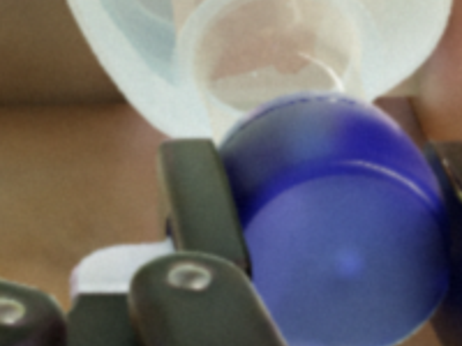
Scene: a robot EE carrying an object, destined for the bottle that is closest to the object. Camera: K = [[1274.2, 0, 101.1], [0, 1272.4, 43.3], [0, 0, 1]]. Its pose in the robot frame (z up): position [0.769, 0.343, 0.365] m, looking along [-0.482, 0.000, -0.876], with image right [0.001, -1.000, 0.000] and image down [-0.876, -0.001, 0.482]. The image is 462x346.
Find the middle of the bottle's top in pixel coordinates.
[292, 131]
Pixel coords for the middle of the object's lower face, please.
[309, 183]
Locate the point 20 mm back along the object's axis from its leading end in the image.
[336, 261]
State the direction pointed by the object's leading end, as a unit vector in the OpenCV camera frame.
[-0.01, -0.37, 0.93]
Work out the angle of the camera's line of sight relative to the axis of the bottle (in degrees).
34 deg
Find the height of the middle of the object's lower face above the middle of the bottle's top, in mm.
13 mm
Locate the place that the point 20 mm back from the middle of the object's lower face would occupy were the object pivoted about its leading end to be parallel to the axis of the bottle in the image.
[332, 278]
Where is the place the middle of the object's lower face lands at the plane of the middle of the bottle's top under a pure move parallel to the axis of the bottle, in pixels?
[296, 129]
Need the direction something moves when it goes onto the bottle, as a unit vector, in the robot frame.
[0.00, 0.00, -1.00]
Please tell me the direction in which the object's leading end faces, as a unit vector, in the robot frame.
[-0.12, 0.01, -0.99]
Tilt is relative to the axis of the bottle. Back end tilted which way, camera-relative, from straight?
Toward the camera.
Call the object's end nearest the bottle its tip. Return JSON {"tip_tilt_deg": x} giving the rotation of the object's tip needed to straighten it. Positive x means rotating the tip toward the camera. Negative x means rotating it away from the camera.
{"tip_tilt_deg": 7}
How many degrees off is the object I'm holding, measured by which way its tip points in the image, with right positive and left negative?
-2°
